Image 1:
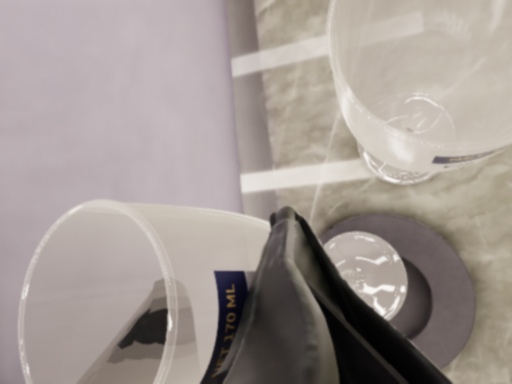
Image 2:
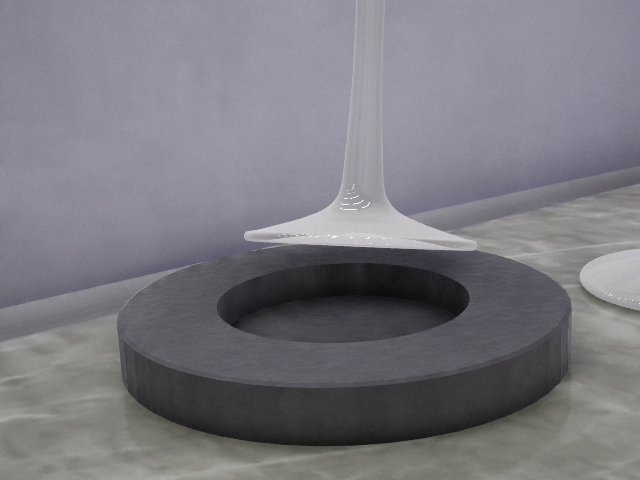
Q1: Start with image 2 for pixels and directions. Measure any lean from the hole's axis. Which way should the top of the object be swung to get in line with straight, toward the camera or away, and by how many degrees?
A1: Toward the camera, 15°
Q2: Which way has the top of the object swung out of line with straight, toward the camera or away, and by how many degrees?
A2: Away from the camera, 15°
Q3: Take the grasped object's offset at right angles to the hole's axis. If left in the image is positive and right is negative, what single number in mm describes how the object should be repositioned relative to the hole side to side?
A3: +5.4 mm
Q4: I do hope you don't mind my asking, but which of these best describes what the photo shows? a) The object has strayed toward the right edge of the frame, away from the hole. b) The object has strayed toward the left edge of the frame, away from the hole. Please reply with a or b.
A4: a
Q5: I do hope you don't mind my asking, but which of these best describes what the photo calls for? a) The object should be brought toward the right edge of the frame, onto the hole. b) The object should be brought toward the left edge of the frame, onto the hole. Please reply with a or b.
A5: b
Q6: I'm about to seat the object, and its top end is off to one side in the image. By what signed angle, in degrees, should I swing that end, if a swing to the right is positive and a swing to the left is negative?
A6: -5°
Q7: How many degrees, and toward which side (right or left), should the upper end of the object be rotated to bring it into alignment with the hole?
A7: 5° to the left
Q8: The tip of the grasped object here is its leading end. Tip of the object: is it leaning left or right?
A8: Left.
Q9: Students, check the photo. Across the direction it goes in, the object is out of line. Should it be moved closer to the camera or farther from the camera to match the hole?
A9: Closer
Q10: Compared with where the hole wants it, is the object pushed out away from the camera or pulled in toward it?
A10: Pushed out
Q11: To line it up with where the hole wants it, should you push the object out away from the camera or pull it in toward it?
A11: Pull in
